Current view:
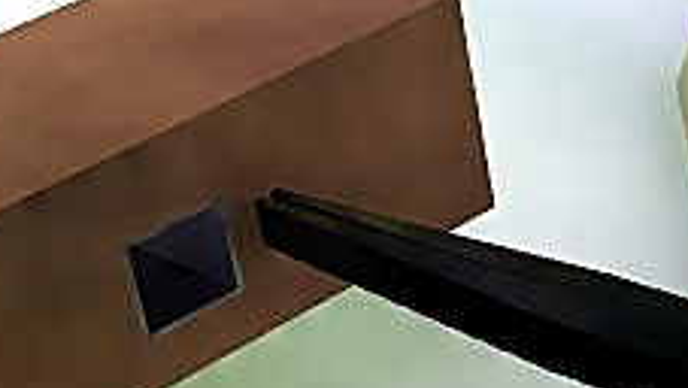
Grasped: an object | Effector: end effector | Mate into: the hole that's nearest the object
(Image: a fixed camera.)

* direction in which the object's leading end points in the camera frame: [-0.50, -0.20, 0.84]
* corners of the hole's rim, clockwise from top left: (126, 248), (218, 202), (238, 288), (149, 335)
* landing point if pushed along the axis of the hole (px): (259, 213)
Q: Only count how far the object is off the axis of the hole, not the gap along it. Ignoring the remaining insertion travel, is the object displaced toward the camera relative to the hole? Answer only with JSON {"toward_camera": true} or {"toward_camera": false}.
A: {"toward_camera": false}
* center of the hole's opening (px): (183, 269)
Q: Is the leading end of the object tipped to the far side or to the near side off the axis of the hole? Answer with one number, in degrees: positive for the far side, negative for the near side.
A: -0.7
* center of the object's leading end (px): (270, 216)
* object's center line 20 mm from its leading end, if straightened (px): (418, 267)
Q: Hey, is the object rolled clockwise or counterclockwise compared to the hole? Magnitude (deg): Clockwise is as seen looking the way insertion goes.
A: 0.2 deg counterclockwise
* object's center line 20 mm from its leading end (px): (420, 268)
